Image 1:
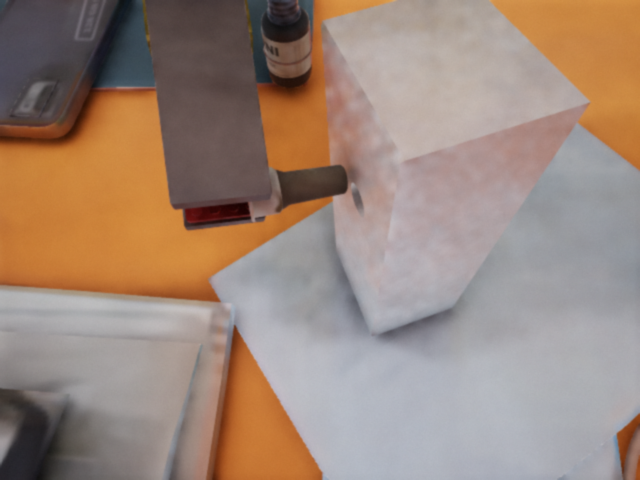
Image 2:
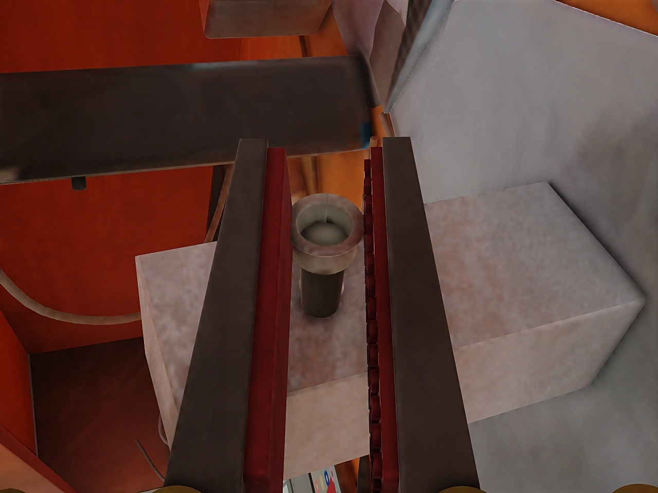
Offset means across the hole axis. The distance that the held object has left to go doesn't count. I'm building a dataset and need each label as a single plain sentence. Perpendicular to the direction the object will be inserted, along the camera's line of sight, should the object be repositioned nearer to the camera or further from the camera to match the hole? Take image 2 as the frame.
It should be repositioned further from the camera.
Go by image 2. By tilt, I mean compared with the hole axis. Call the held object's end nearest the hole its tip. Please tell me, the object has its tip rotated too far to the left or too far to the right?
Too far to the right.
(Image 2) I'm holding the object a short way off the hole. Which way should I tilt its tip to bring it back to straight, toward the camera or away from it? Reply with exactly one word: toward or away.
toward
